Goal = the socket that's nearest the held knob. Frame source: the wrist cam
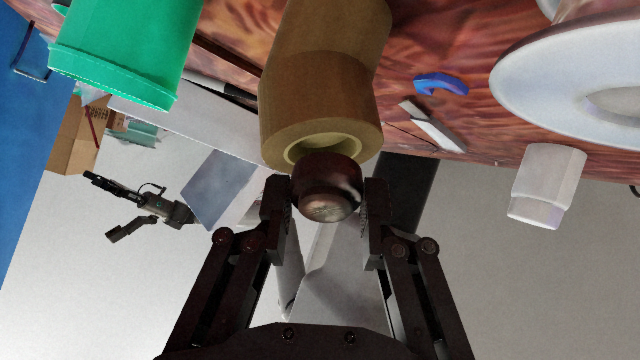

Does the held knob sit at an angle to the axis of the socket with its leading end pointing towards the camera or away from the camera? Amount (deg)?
Away, 16 deg
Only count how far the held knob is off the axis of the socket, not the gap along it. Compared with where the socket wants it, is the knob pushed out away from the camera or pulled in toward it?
Pulled in
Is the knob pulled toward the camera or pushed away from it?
pulled
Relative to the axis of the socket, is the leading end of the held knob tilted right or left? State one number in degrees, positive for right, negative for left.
9
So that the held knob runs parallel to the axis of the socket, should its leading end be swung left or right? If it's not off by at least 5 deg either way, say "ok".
Left
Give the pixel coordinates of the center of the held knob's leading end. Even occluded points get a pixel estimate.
(327, 174)
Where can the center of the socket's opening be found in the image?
(322, 152)
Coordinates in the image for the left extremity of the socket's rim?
(287, 157)
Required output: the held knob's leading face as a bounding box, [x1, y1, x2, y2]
[292, 151, 362, 193]
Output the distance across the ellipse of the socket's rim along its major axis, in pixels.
71 px
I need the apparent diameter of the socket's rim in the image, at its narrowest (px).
31 px
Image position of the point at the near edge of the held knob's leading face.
(325, 151)
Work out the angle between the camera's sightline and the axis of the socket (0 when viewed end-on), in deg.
64 deg
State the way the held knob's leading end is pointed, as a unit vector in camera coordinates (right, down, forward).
[0.06, -0.81, 0.59]
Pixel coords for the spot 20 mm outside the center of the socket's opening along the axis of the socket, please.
(328, 195)
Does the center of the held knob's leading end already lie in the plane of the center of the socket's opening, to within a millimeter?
No
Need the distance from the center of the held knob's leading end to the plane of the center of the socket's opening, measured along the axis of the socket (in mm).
12.5 mm
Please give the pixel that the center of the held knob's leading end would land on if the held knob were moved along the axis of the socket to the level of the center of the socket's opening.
(323, 147)
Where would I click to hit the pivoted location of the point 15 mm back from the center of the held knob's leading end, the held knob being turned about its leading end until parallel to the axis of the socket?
(331, 209)
